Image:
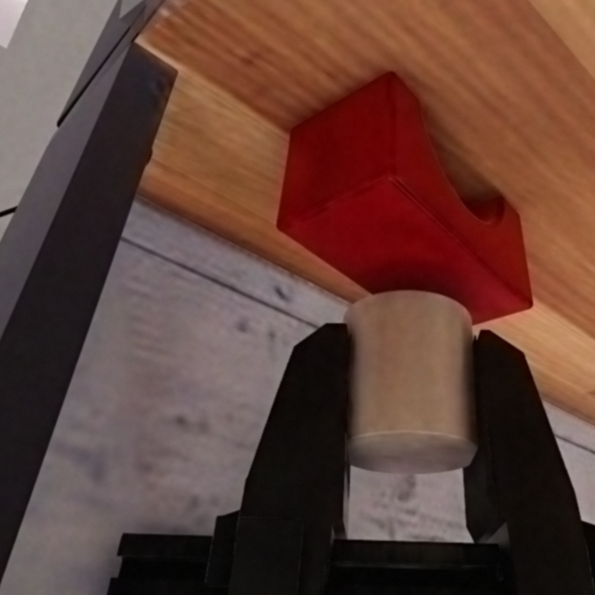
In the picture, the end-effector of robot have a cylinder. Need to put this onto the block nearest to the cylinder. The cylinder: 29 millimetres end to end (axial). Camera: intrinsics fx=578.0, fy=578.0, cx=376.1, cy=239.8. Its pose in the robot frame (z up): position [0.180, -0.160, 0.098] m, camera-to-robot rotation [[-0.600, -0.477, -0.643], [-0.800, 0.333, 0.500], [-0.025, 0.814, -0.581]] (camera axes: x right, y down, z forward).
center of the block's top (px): (416, 273)
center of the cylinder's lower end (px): (406, 321)
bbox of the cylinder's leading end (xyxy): [342, 288, 471, 348]
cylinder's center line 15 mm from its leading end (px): (407, 386)
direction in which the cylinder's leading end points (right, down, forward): [0.02, -0.81, 0.58]
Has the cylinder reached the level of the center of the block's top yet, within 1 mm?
no
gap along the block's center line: 8.4 mm
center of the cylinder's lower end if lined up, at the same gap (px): (417, 307)
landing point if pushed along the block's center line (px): (406, 289)
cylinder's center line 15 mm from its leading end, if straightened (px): (407, 386)
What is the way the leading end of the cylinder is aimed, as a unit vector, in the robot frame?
[0.00, 0.00, -1.00]
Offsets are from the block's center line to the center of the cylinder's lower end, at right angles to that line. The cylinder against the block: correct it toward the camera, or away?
toward the camera
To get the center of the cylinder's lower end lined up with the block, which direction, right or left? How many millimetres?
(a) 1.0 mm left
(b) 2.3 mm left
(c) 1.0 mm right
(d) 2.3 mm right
d
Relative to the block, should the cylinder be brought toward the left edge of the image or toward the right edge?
It should be brought toward the right edge.
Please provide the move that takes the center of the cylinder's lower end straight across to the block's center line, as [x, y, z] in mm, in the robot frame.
[4.2, -5.5, 0.0]
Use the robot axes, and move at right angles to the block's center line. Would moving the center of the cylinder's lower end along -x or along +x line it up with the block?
+x
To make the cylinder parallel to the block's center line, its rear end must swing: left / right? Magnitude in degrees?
0 deg
